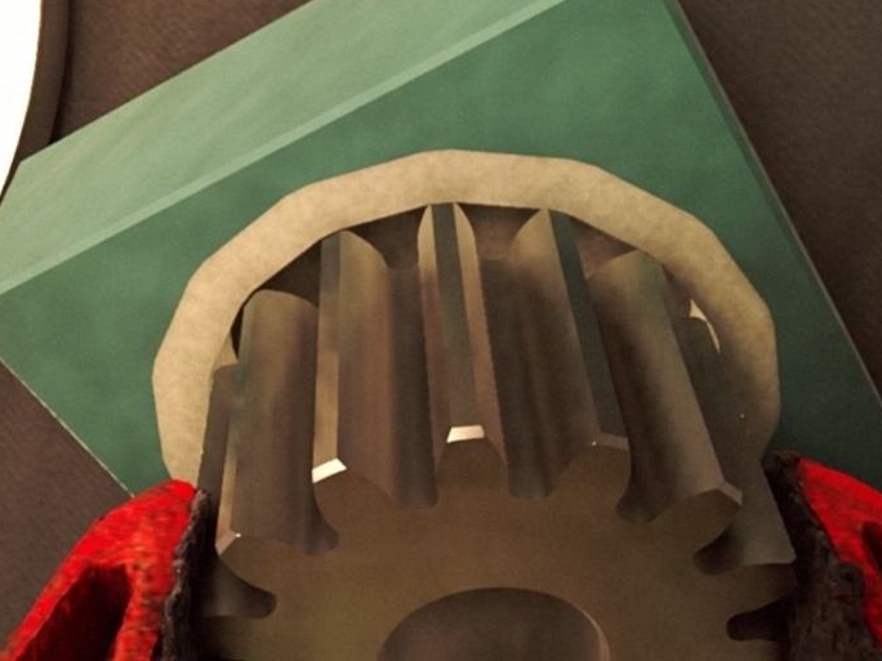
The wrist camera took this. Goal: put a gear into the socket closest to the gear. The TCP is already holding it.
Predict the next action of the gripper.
Move the gear 5.9 mm away from the camera. Then push it straight in.
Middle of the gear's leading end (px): [464, 411]
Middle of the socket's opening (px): [465, 418]
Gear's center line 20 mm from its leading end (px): [485, 604]
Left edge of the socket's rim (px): [210, 434]
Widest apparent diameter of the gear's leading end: 502 px
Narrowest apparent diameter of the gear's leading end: 380 px
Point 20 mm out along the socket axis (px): [479, 597]
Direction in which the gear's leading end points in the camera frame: [-0.02, -0.52, 0.86]
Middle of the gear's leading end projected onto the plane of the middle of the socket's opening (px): [461, 368]
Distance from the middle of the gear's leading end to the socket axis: 5.9 mm
